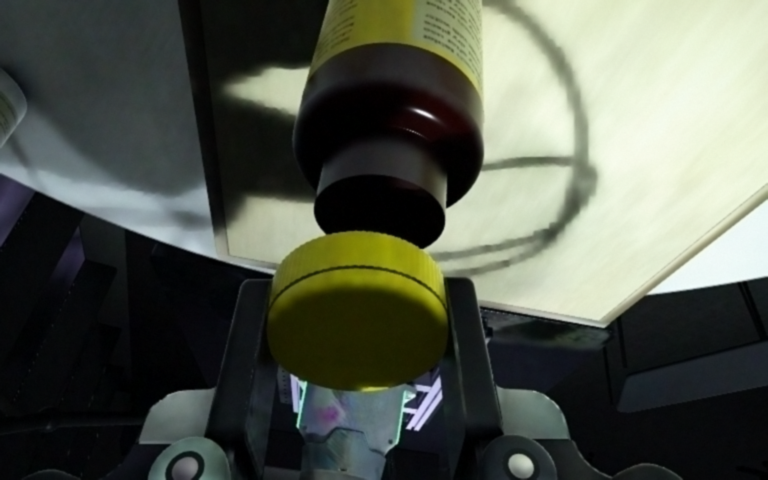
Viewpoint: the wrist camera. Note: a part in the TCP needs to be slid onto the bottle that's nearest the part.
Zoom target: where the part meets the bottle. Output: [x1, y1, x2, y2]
[230, 90, 520, 380]
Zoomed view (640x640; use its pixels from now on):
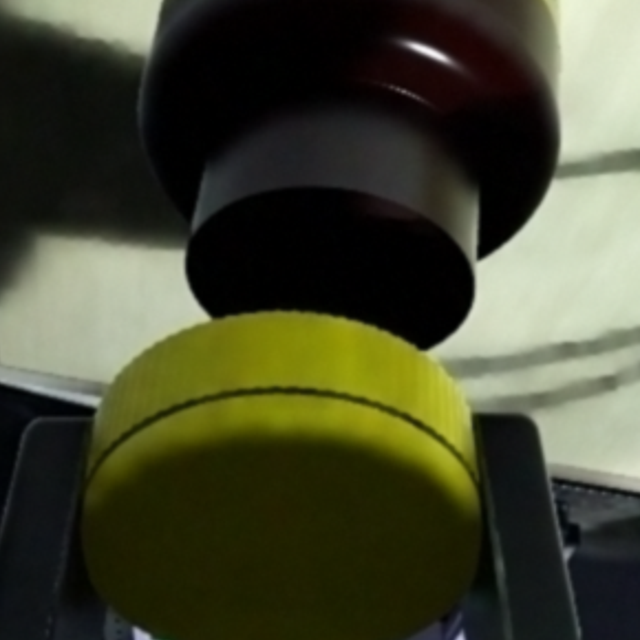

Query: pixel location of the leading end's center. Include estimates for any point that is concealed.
[284, 449]

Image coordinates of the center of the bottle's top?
[329, 285]

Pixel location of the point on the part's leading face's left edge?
[92, 437]

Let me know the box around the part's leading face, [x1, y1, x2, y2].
[93, 309, 474, 560]

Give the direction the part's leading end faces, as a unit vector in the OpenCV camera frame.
[-0.02, -0.69, 0.73]

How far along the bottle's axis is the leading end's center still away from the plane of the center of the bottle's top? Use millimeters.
17.7 mm

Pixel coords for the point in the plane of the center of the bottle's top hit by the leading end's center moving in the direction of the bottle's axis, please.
[304, 314]

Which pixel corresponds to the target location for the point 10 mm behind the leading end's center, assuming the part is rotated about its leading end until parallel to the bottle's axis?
[272, 536]

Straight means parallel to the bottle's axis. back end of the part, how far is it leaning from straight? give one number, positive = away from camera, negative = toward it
-12°

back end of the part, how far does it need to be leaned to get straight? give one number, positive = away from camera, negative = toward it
+12°

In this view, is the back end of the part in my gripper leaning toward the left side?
No

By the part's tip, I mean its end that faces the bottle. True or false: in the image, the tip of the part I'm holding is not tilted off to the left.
False

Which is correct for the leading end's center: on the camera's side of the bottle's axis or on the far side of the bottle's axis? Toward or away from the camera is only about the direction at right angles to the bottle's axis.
far side

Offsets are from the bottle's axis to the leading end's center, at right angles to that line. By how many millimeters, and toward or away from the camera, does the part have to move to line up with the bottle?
6.1 mm toward the camera.
